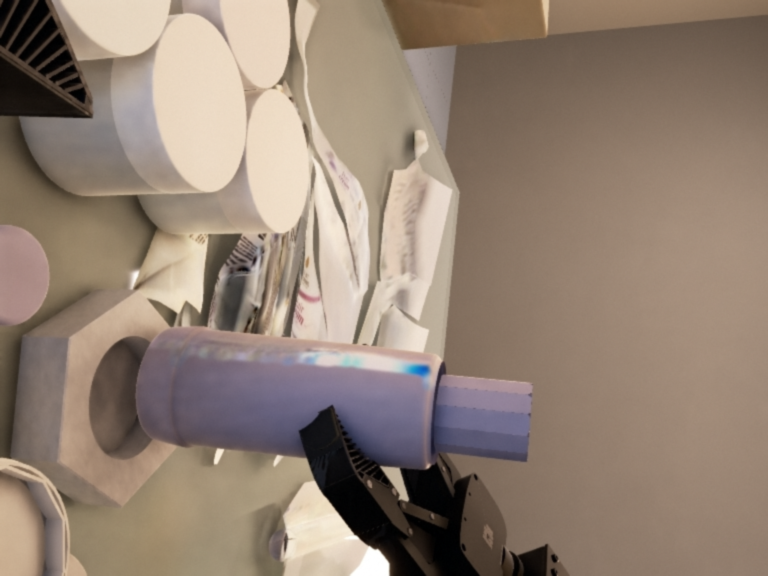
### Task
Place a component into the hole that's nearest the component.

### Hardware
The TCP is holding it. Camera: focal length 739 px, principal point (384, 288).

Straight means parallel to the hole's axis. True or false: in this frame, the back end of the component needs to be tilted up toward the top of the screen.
True
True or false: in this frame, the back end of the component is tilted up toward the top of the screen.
False
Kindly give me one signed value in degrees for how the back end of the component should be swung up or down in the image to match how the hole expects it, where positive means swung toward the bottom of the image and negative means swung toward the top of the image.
-2.4°
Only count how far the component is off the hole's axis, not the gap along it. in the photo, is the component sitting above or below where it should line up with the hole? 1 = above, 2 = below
1
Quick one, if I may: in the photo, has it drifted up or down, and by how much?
Up, 10.2 mm
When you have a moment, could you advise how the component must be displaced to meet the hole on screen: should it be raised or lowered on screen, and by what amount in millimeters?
Lowered, 10.2 mm
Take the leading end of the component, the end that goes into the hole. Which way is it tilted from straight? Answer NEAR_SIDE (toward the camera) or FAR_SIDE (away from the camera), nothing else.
NEAR_SIDE
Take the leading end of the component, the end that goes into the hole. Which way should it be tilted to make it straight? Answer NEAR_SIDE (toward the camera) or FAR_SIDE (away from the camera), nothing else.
FAR_SIDE
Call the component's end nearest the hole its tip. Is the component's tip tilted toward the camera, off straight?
Yes.
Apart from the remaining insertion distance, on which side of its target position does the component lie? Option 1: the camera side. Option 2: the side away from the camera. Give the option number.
2
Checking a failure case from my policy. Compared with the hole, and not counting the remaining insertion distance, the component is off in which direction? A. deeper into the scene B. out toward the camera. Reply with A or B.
A
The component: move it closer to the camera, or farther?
Closer
